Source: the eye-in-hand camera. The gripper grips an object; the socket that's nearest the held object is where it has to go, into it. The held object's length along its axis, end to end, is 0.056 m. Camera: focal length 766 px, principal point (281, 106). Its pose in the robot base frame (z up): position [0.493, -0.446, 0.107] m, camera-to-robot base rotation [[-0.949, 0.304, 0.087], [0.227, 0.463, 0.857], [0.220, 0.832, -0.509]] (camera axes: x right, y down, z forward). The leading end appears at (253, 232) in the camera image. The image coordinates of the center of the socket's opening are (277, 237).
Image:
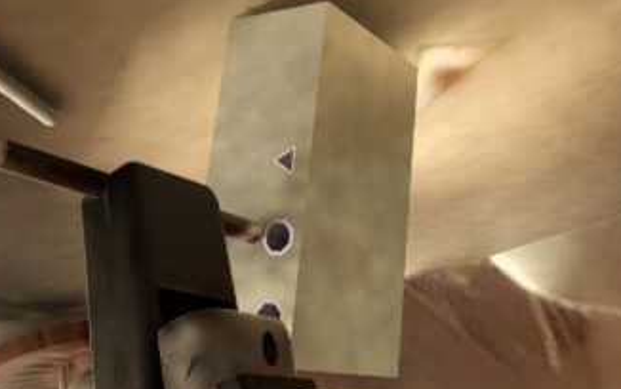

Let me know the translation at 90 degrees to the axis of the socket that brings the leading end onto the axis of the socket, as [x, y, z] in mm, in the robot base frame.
[-3.9, -1.7, 2.4]

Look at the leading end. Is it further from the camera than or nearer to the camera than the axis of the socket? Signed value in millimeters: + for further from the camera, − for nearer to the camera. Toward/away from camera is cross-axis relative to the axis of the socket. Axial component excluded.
+4.9

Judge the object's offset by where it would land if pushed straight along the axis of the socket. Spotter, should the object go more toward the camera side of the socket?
Yes

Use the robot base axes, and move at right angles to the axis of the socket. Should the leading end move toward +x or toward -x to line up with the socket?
-x

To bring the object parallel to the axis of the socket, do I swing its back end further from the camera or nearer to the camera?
nearer

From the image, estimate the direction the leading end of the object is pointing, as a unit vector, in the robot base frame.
[-0.42, 0.91, 0.03]

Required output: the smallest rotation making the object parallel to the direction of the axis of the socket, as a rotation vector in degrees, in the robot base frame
[-2, -1, -1]

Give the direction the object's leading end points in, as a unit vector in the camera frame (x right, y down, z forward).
[0.61, 0.32, 0.72]

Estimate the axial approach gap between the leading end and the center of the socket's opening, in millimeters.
1.5

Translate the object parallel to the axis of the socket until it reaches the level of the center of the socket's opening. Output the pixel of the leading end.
(258, 234)
